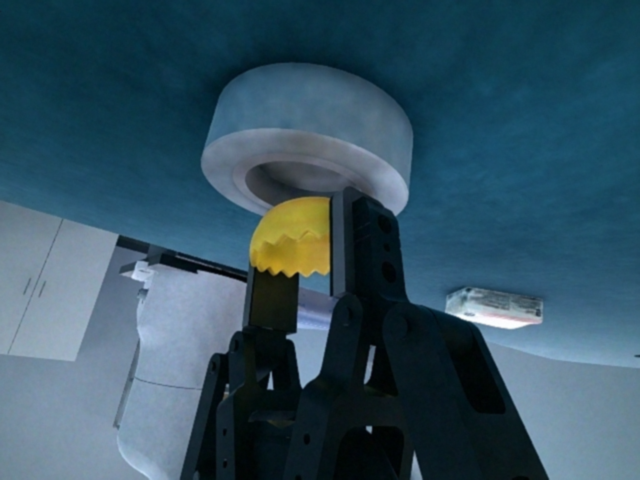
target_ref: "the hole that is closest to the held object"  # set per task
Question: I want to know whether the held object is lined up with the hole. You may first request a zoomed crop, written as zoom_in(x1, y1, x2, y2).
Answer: zoom_in(140, 70, 400, 330)
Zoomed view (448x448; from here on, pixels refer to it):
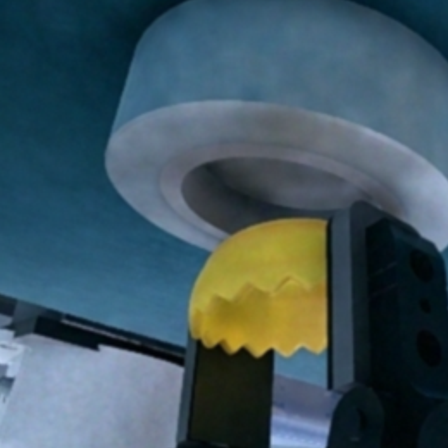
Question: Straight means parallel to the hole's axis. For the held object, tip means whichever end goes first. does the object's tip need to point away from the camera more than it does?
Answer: no
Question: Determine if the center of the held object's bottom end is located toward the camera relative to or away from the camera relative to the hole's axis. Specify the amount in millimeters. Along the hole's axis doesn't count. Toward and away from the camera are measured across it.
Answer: 5.6 mm away
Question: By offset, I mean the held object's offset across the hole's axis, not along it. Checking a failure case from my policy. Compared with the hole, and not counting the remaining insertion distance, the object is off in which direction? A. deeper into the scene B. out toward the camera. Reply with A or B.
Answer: A
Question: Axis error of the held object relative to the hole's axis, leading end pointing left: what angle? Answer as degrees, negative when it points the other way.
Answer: 14
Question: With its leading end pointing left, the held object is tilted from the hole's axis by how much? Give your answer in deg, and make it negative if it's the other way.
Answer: 14
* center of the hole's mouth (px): (282,211)
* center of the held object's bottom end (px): (290,245)
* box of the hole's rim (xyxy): [181, 156, 384, 252]
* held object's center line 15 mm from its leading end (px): (295,304)
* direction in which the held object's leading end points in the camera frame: [-0.09, -0.92, 0.37]
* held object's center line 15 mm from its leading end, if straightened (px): (279,305)
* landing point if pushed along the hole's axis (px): (293,223)
